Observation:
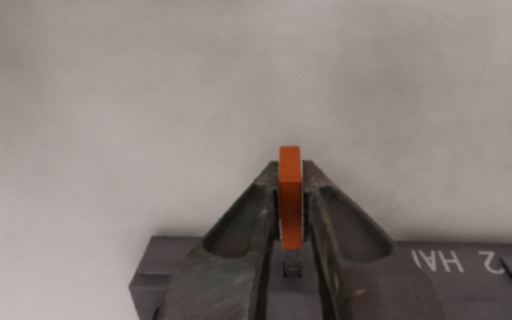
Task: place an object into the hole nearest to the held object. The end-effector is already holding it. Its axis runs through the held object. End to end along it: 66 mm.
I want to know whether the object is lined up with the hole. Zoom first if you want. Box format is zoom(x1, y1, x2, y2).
zoom(240, 190, 350, 300)
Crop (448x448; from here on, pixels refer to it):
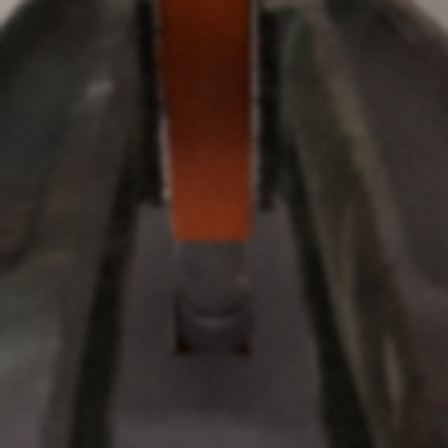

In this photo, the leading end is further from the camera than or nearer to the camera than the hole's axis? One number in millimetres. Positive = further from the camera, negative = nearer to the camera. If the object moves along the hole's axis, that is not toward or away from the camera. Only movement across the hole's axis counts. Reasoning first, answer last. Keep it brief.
Leading end at (215, 328), hole at (212, 323)
Gap along the axis ≈ 3.7 mm
Pushed straight in, it lands at (215, 351)
Its miss has a component of 27.3 px nearer to the camera
Scale that way ≈ 6.64 px/mm
Offset = 27.3 / 6.64 = 4.1 mm
Answer: -4.1

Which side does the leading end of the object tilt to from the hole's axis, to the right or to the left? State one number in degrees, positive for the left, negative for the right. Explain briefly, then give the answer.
Leading end at (215, 328)
30 mm back along its center line: (210, 156)
If it were straight, that would be at (215, 125)
The difference has a component of 4.9 px to the left
At about 9.77 px/mm, that's 4.9 / 9.77 = 0.5 mm
Its tail end leans asin(0.5 / 30) = 1° that way, so its leading end points to the right
Answer: -1

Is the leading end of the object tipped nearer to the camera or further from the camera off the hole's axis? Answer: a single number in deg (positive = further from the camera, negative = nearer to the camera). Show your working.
If it were straight, the object would be seen about 42° from end-on
It's seen about 34° from end-on
Its tail end leans 42 - 34 = 8° nearer to the camera, so its leading end points further from the camera
Answer: 8

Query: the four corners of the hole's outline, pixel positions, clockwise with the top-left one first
(172, 292), (251, 294), (253, 356), (171, 354)

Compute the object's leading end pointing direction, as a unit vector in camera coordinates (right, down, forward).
[0.08, 0.77, 0.63]

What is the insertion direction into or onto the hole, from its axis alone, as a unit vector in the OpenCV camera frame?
[0.05, 0.86, 0.51]

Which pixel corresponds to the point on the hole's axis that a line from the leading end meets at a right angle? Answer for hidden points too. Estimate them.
(212, 301)
